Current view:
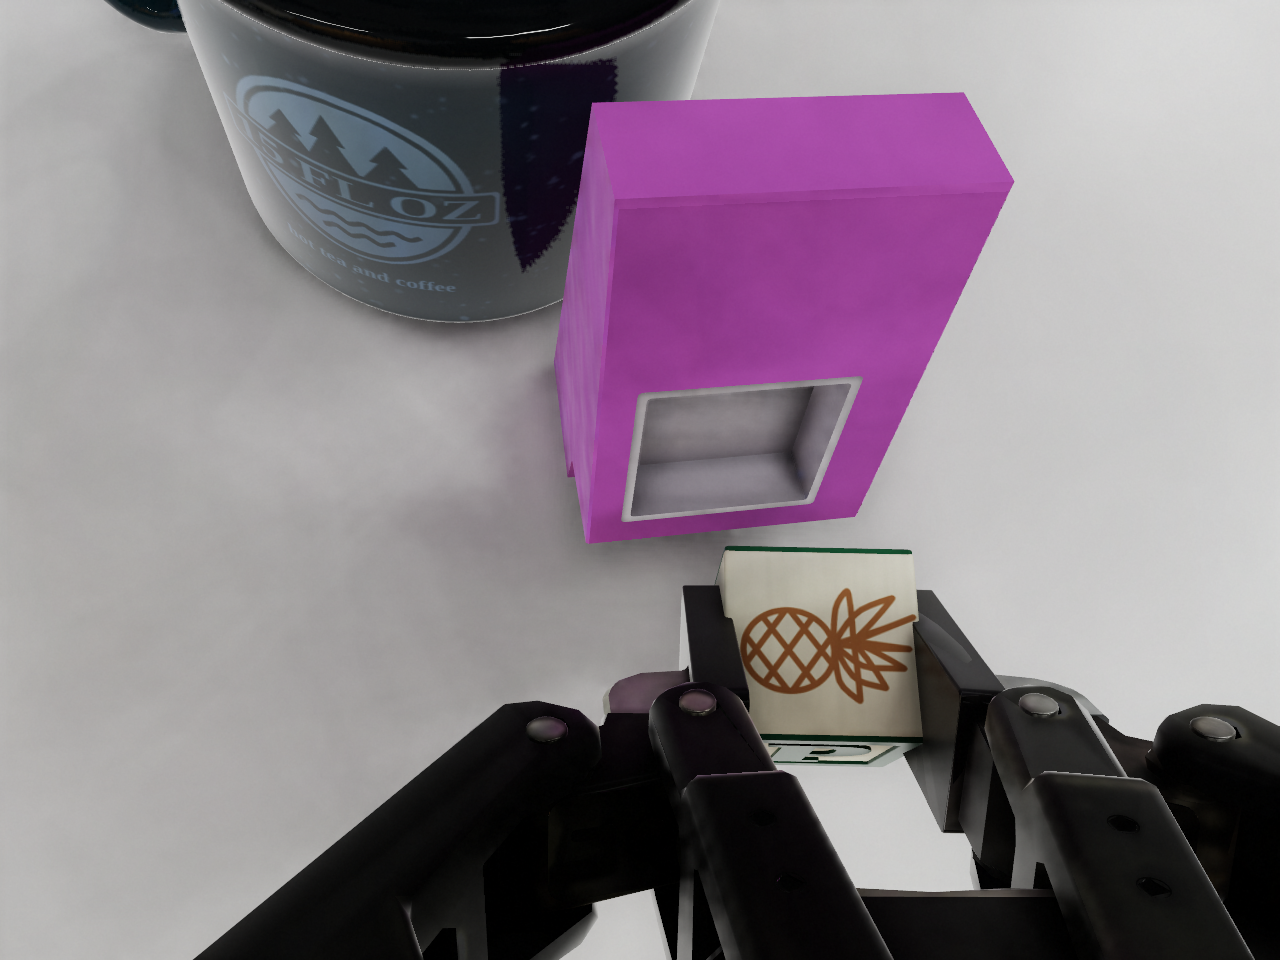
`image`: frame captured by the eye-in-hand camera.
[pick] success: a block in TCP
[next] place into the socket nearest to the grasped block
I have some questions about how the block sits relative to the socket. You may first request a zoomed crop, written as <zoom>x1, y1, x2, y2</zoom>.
<zoom>430, 270, 990, 830</zoom>
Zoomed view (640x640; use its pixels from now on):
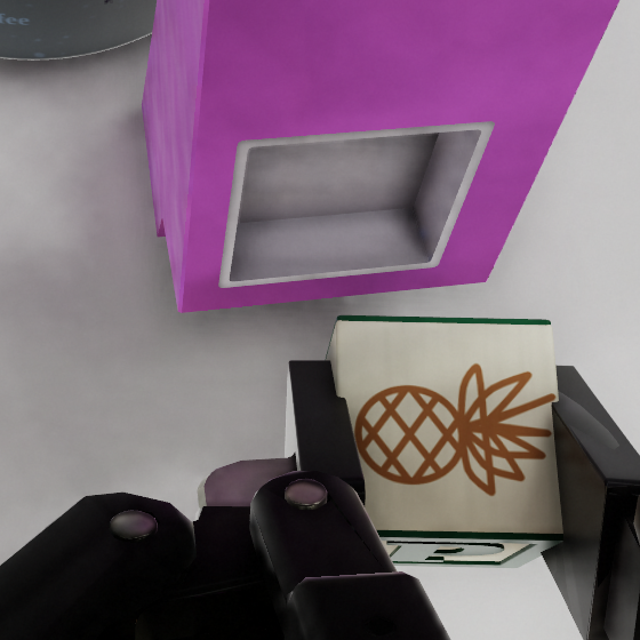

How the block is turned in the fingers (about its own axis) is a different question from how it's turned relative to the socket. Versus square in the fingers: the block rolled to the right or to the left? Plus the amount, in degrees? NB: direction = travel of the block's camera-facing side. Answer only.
0°

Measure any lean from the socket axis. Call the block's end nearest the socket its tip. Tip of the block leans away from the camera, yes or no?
No

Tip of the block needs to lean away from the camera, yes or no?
Yes

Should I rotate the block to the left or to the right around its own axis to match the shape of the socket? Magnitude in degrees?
right, 5°

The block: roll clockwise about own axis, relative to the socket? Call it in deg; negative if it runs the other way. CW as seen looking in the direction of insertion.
-5

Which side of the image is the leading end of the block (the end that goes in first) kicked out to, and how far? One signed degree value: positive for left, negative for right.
-13°

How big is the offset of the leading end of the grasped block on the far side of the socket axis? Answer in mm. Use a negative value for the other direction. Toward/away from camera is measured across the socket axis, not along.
11

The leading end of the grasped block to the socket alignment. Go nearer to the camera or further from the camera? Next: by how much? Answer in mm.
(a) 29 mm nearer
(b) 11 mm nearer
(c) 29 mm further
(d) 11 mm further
b

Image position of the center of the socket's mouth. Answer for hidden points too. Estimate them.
[347, 210]

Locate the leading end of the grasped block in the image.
[427, 348]

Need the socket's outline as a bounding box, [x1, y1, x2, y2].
[228, 129, 482, 282]

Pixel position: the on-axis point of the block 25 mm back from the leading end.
[434, 520]

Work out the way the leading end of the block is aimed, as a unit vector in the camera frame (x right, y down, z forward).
[0.02, -0.93, 0.38]

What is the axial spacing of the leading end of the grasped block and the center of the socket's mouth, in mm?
20 mm

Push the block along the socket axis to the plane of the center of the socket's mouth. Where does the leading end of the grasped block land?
[394, 236]

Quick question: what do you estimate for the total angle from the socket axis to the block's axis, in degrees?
16°
